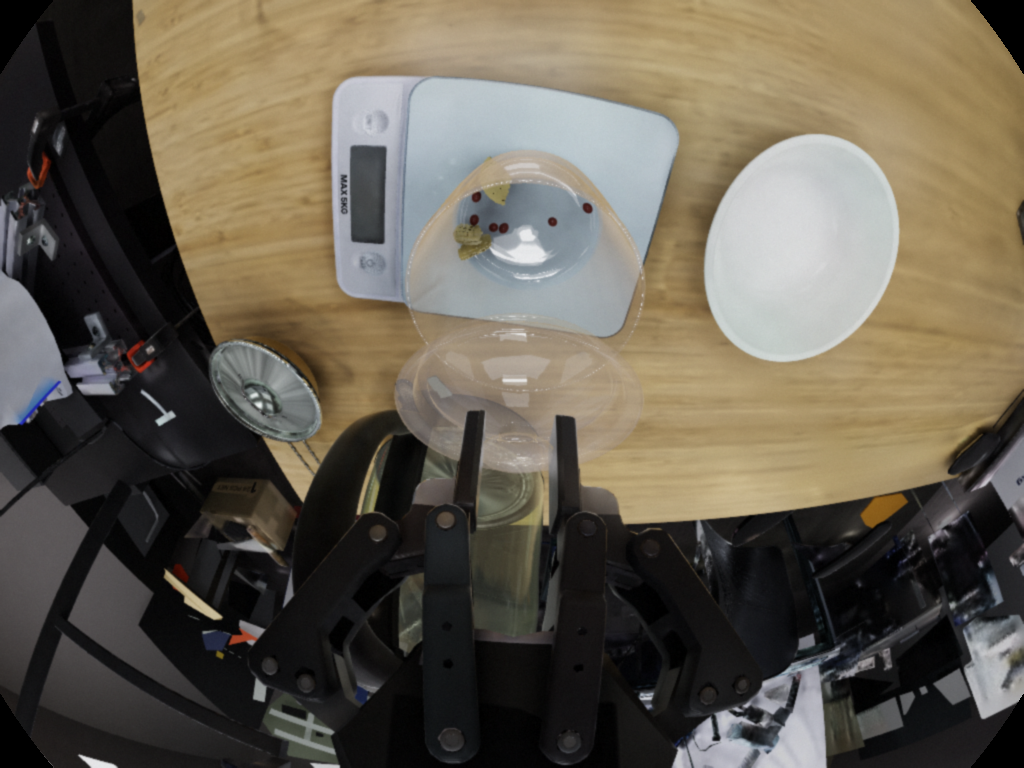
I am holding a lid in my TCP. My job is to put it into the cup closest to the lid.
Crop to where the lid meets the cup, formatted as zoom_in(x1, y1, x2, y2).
zoom_in(320, 60, 900, 640)
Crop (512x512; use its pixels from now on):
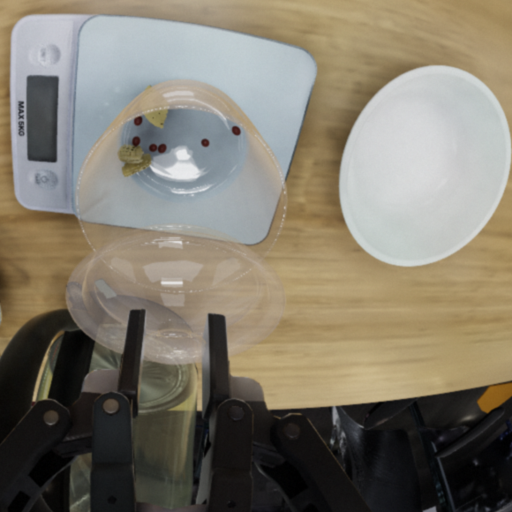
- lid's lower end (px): (176, 289)
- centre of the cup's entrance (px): (180, 211)
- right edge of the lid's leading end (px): (264, 293)
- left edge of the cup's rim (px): (78, 208)
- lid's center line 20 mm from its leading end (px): (174, 328)
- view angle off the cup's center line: 28°
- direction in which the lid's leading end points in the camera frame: [0.04, -0.79, 0.61]
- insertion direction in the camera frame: [0.04, -0.64, 0.77]
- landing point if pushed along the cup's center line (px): (176, 276)

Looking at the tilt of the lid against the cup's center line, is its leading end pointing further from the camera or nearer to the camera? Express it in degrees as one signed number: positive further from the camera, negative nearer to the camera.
-13

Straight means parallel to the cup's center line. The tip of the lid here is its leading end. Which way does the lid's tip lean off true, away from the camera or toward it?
Toward

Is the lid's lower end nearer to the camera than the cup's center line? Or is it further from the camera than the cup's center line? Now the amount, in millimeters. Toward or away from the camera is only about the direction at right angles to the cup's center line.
34 mm further

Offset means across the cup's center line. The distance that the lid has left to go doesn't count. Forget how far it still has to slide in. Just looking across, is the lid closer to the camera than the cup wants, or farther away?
farther away
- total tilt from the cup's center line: 13°
